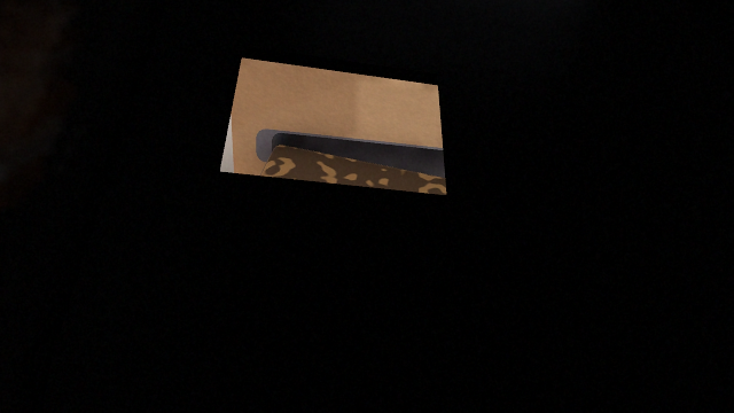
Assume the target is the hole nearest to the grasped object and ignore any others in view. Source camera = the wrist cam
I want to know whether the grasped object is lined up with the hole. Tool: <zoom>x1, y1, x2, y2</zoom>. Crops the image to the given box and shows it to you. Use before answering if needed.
<zoom>220, 0, 570, 350</zoom>
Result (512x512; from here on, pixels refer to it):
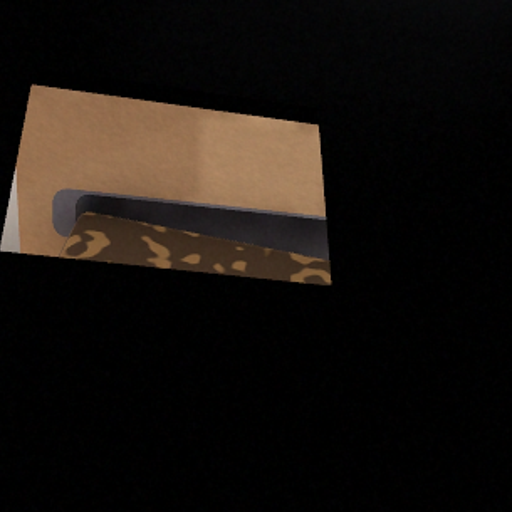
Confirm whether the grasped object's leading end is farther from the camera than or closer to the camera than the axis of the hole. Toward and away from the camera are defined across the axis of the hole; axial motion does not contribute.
Farther
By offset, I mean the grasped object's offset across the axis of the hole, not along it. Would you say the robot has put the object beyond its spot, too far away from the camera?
Yes
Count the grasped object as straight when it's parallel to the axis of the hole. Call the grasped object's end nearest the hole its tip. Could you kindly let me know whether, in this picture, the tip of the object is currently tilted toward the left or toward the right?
The tip is tilted toward the right.
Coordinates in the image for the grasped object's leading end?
(221, 251)
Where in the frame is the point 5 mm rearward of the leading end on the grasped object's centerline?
(218, 262)
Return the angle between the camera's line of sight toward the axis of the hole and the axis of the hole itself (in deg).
34.7
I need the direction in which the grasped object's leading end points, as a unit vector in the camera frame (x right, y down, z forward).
[0.15, -0.65, 0.75]
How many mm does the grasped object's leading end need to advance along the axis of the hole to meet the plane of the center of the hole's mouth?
7.3 mm
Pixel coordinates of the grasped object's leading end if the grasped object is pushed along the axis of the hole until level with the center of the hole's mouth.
(220, 235)
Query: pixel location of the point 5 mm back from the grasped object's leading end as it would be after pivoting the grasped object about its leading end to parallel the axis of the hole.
(221, 262)
